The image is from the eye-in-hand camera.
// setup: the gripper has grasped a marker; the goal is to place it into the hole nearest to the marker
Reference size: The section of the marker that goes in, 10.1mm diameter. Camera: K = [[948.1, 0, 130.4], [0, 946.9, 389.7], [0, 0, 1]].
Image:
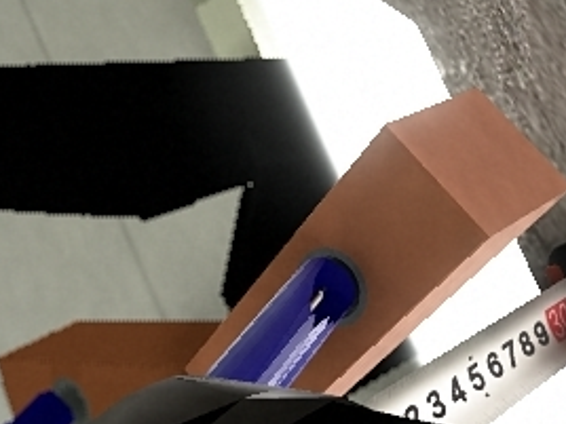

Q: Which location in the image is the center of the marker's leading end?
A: (326, 285)

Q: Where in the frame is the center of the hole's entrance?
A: (330, 287)

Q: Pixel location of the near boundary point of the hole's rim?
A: (355, 274)

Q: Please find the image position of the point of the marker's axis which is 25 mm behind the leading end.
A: (257, 369)

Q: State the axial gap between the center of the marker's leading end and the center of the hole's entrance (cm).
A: 0.3 cm

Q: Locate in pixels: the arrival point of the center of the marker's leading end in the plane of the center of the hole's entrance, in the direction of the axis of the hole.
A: (335, 280)

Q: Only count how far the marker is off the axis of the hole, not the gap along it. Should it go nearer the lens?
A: No

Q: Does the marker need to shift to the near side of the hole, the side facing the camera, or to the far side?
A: far

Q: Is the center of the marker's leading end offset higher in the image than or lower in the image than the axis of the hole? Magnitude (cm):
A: higher, 0.1 cm

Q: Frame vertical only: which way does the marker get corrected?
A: Toward the bottom

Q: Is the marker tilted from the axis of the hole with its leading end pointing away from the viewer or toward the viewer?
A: away

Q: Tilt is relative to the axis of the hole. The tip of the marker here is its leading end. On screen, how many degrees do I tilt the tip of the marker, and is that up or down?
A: 13.1°, down

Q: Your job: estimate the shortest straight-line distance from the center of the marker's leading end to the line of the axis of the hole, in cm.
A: 0.2 cm
